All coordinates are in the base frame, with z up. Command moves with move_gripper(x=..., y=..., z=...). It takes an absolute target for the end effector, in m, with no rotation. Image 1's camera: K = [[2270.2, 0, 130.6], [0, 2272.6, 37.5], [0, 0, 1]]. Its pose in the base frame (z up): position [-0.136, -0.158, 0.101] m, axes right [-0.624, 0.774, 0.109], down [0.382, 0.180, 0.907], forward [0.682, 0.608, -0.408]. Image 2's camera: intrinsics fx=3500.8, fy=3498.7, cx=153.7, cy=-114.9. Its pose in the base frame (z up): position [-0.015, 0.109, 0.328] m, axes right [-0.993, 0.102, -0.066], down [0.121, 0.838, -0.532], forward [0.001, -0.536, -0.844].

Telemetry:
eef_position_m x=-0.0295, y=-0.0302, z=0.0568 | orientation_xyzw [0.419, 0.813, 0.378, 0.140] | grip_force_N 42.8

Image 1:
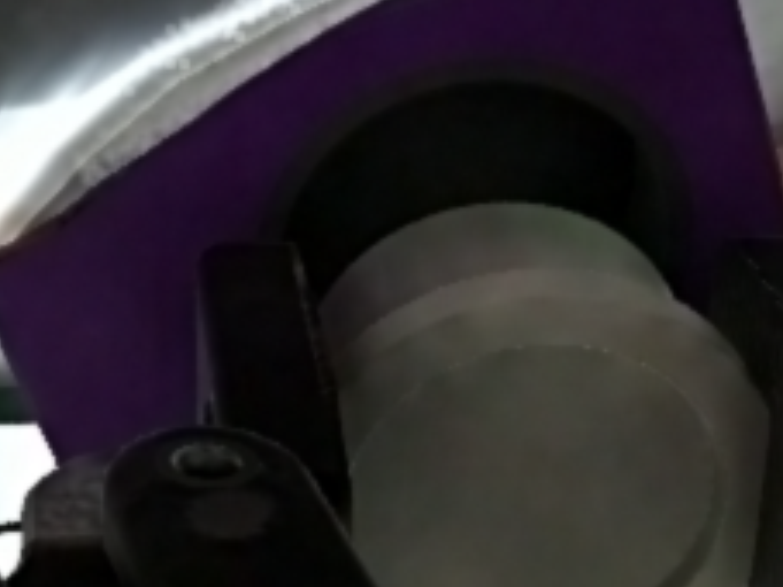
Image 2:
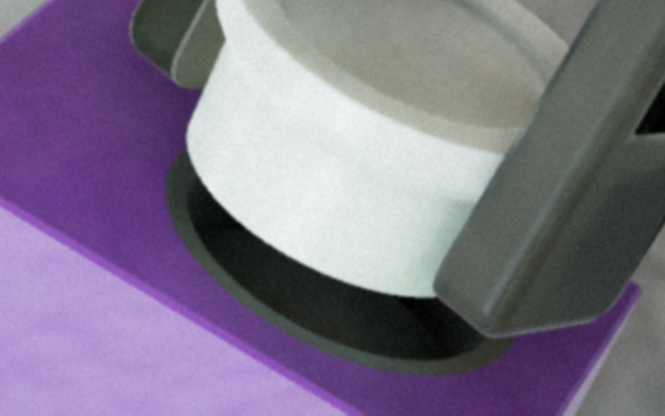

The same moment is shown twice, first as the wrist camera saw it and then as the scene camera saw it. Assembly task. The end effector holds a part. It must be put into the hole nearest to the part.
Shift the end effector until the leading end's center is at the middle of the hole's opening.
move_gripper(x=-0.0295, y=-0.0296, z=0.0476)
